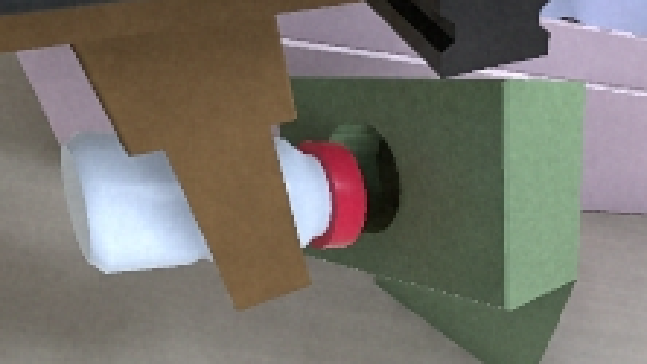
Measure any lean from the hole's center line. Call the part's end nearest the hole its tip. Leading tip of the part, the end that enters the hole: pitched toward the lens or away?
Toward the lens
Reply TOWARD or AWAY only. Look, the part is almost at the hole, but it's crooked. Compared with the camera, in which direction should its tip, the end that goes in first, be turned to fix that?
AWAY
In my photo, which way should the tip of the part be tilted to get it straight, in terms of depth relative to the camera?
Away from the camera
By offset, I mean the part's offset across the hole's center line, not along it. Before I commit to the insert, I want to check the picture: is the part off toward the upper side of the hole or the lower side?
It's off toward the lower side in the picture.
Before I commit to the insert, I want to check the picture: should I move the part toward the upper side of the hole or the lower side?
Move it toward the upper side in the picture.
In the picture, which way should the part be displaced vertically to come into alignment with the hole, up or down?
Up
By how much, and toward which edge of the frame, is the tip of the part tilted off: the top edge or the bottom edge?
6° toward the bottom edge
